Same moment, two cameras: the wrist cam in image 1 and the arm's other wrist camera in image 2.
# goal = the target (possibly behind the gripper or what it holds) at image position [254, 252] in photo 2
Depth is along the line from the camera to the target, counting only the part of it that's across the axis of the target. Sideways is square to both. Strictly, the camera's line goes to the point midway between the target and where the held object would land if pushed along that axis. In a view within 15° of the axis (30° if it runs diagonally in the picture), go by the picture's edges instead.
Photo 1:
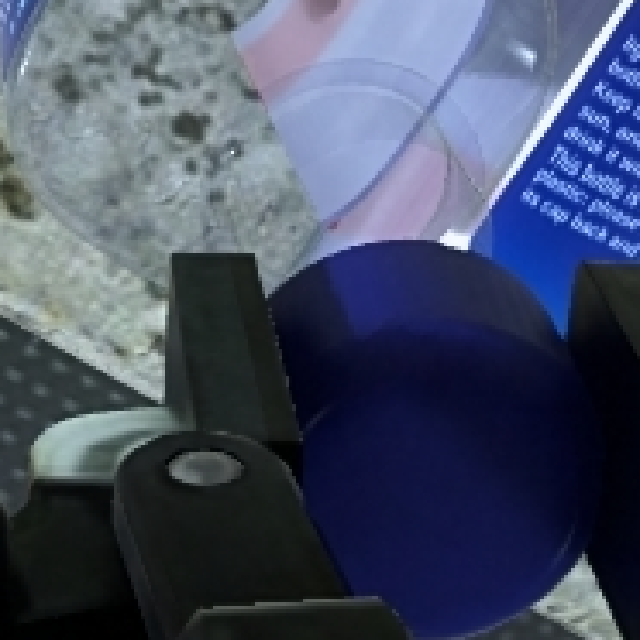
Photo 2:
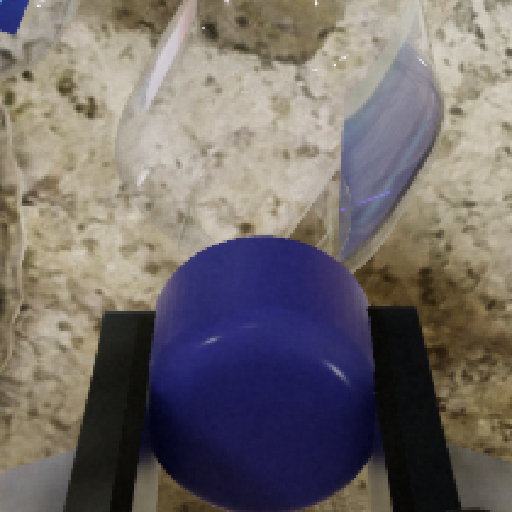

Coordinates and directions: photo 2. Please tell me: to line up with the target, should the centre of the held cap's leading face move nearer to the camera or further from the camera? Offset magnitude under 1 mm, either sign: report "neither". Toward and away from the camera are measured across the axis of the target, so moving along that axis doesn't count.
Further

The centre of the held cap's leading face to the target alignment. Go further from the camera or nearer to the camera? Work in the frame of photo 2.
Further

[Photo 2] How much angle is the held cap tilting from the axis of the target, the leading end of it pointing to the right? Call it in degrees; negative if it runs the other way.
-5

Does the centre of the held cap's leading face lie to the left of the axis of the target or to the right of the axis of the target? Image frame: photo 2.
Right

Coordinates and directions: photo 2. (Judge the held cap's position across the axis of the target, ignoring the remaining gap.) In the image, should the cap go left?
Yes
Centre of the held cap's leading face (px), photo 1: [394, 393]
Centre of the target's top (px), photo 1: [372, 253]
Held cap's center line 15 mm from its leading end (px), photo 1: [422, 478]
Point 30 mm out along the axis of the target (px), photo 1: [450, 404]
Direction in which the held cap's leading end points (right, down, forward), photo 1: [-0.03, -0.40, 0.91]
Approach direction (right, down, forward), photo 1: [-0.12, -0.45, 0.89]
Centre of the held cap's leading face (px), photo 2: [262, 331]
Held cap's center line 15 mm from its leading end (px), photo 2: [262, 404]
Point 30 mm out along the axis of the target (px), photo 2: [232, 363]
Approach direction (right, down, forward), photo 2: [0.11, -0.27, 0.96]
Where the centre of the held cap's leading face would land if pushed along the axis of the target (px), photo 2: [276, 243]
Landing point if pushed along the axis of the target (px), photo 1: [336, 269]

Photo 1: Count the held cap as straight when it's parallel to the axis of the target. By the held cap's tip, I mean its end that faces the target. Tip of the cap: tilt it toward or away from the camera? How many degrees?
Toward, 5°

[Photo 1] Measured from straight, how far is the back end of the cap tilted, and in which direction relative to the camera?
5°, toward the camera
